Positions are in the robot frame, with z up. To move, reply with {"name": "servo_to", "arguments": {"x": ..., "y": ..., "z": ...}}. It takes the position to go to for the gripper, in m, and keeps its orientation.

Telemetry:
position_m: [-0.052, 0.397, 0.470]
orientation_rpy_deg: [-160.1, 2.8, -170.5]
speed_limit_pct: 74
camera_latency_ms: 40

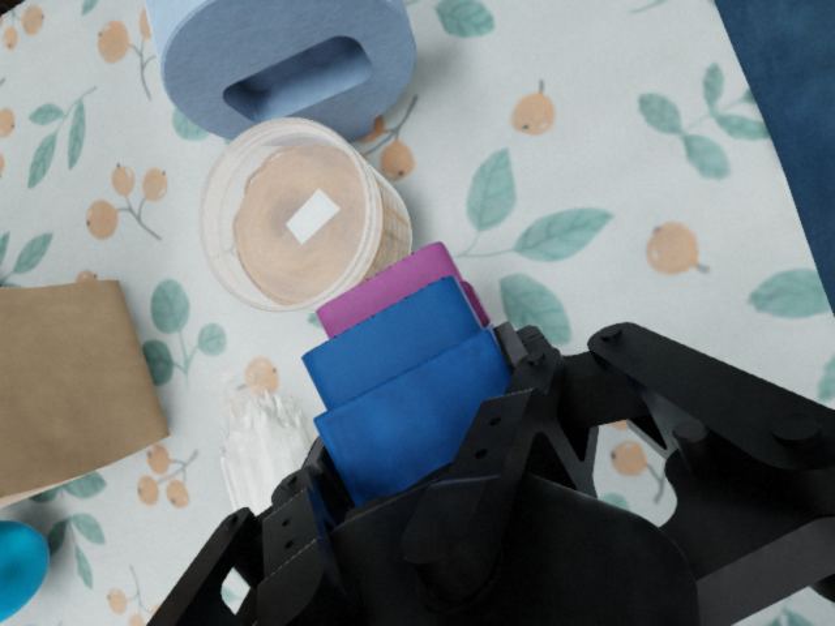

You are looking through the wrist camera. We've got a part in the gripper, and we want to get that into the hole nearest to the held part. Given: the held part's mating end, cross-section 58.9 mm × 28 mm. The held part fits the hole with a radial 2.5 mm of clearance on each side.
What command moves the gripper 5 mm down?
{"name": "servo_to", "arguments": {"x": -0.052, "y": 0.397, "z": 0.465}}
